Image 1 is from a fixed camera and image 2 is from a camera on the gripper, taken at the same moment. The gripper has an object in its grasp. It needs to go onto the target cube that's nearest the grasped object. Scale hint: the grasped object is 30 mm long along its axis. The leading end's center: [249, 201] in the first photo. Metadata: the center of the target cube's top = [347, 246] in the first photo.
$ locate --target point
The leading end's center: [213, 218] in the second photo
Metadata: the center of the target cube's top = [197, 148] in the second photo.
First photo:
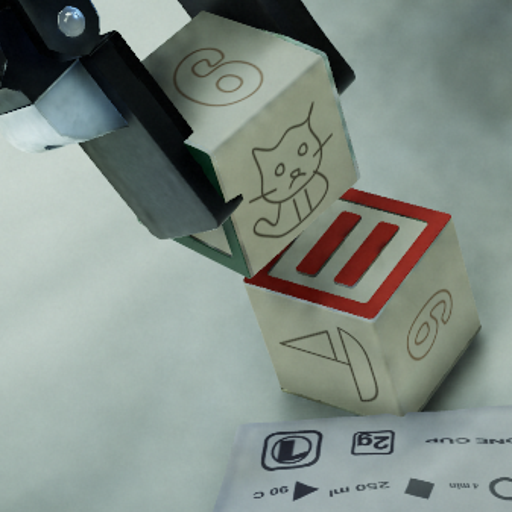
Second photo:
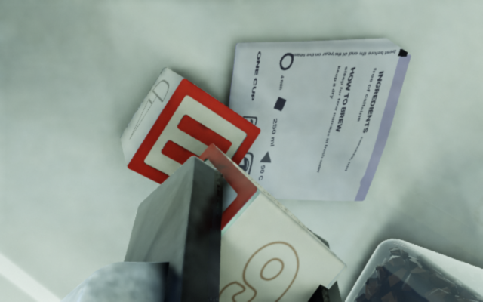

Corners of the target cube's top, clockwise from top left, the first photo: [322, 178], [453, 212], [372, 319], [240, 280]
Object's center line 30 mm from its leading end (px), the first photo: [208, 76]
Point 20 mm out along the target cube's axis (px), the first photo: [322, 168]
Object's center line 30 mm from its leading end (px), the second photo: [257, 288]
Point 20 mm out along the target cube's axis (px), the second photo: [217, 172]
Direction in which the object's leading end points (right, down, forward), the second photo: [-0.35, -0.29, 0.89]
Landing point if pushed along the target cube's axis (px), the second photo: [199, 193]
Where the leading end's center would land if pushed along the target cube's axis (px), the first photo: [271, 262]

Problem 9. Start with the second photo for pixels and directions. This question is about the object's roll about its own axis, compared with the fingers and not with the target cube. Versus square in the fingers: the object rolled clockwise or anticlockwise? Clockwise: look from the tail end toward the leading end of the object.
Clockwise

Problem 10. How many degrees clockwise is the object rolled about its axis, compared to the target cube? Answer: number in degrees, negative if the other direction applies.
10

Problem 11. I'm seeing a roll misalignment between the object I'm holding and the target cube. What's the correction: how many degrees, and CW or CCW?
10° CCW

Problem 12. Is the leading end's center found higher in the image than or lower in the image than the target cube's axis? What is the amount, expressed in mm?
Lower, 14.6 mm

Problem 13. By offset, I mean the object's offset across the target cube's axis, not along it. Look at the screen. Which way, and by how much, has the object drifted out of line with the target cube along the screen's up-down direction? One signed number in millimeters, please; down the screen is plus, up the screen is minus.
+14.6 mm

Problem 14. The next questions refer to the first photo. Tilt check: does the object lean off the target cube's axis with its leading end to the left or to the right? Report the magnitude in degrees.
Left, 1 degree
